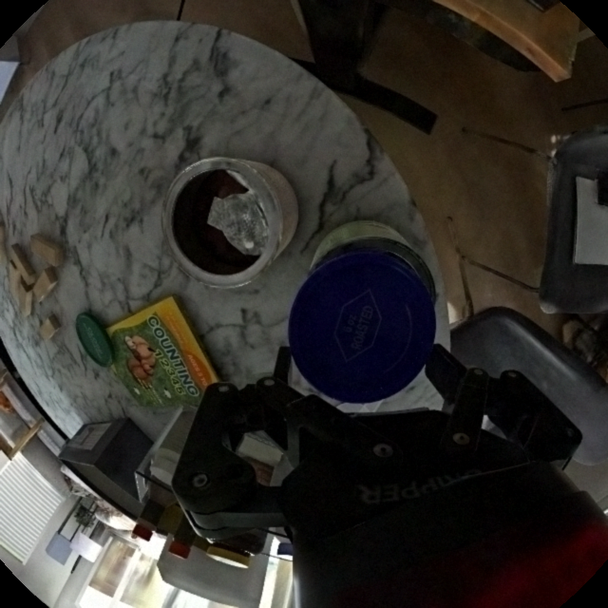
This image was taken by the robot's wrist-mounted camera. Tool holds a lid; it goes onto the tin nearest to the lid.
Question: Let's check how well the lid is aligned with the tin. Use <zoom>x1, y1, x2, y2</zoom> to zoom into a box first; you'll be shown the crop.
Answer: <zoom>200, 200, 520, 520</zoom>
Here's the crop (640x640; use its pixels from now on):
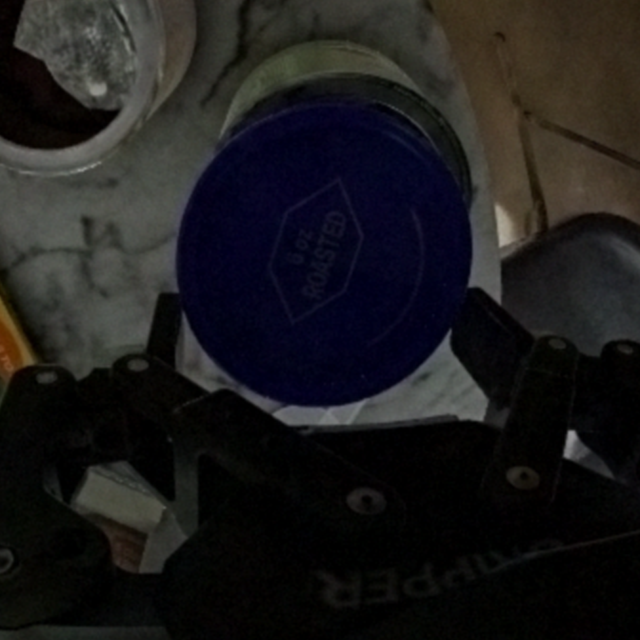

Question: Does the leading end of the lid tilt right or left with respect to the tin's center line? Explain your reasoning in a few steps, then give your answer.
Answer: Leading end at (329, 258)
10 mm back along its center line: (338, 264)
If it were straight, that would be at (330, 277)
The difference has a component of 9.3 px right
At about 3.71 px/mm, that's 9.3 / 3.71 = 2.5 mm
Its back end leans asin(2.5 / 10) = 14° that way, so its leading end points left
=> Left

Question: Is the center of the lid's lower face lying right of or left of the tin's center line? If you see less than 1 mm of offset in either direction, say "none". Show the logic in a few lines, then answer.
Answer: Leading end at (329, 258), tin at (340, 209)
Gap along the axis ≈ 18.0 mm
Pushed straight on, it lands at (326, 229)
Its miss has a component of 16.1 px left
Scale that way ≈ 3.2 px/mm
Offset = 16.1 / 3.2 = 5.0 mm
=> Left

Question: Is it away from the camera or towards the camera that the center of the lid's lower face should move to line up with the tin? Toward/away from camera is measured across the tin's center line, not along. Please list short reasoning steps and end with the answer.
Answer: Leading end at (329, 258), tin at (340, 209)
Gap along the axis ≈ 18.0 mm
Pushed straight on, it lands at (326, 229)
Its miss has a component of 18.6 px away from the camera
Scale that way ≈ 2.88 px/mm
Offset = 18.6 / 2.88 = 6.5 mm
=> Towards

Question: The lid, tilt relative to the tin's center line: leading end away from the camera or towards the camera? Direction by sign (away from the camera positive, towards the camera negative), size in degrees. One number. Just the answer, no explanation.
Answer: +19

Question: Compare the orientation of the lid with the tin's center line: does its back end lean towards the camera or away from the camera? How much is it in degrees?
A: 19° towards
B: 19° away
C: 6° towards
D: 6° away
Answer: A

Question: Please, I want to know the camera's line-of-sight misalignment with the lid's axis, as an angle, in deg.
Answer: 18

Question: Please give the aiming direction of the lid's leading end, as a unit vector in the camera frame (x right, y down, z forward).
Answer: [-0.04, -0.07, 1.00]

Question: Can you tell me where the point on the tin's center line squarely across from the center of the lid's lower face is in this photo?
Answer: (344, 236)
